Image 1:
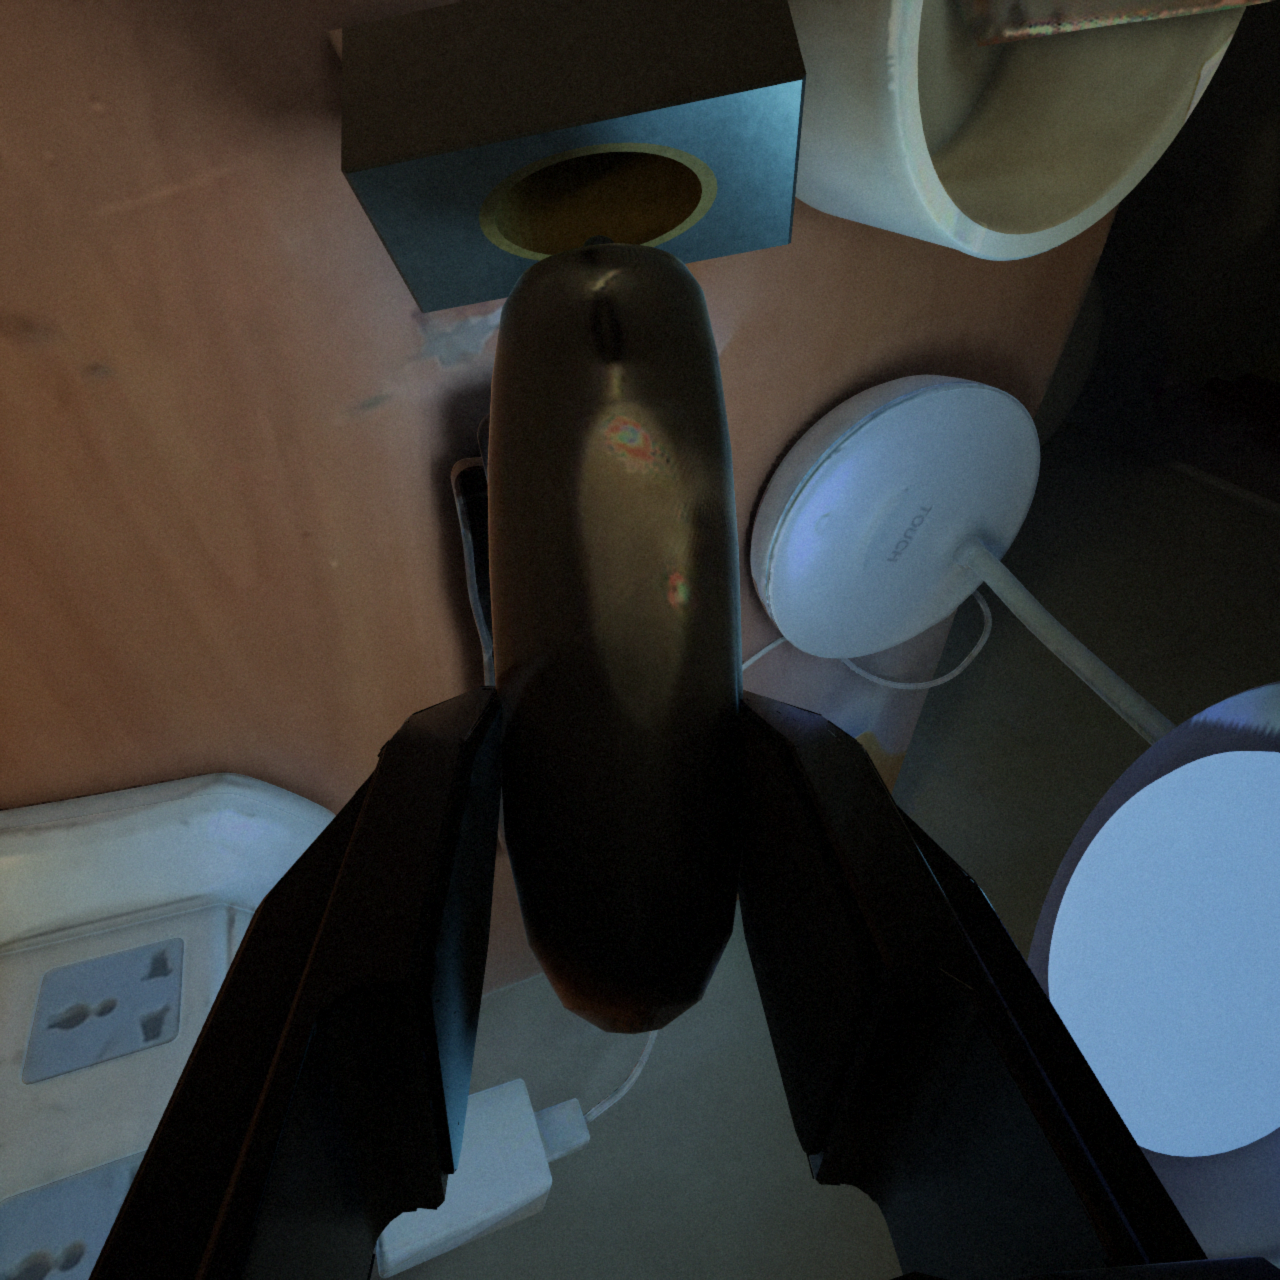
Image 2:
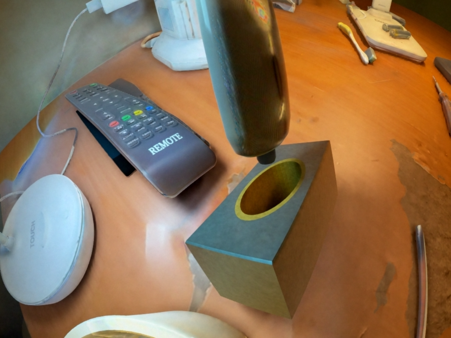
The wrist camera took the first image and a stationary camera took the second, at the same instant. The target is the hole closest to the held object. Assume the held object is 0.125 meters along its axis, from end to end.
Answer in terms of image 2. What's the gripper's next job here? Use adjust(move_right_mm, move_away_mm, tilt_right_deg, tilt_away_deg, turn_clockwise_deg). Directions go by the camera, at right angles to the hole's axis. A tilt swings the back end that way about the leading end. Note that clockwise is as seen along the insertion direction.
adjust(-0.5, -0.5, -9, 2, 0)
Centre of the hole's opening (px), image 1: (598, 207)
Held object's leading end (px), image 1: (599, 251)
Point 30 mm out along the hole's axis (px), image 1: (615, 341)
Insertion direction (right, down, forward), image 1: [-0.12, -0.95, 0.30]
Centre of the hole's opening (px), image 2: (272, 184)
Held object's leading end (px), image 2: (266, 160)
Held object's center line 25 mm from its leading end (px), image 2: (256, 96)
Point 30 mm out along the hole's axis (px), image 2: (249, 112)
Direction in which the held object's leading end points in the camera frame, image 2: [0.20, 0.88, 0.43]
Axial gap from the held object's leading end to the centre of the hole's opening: 10.2 mm
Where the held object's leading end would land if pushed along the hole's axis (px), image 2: (273, 183)
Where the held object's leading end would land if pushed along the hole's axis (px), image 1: (594, 207)
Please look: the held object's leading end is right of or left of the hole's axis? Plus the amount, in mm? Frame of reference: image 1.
0.7 mm left
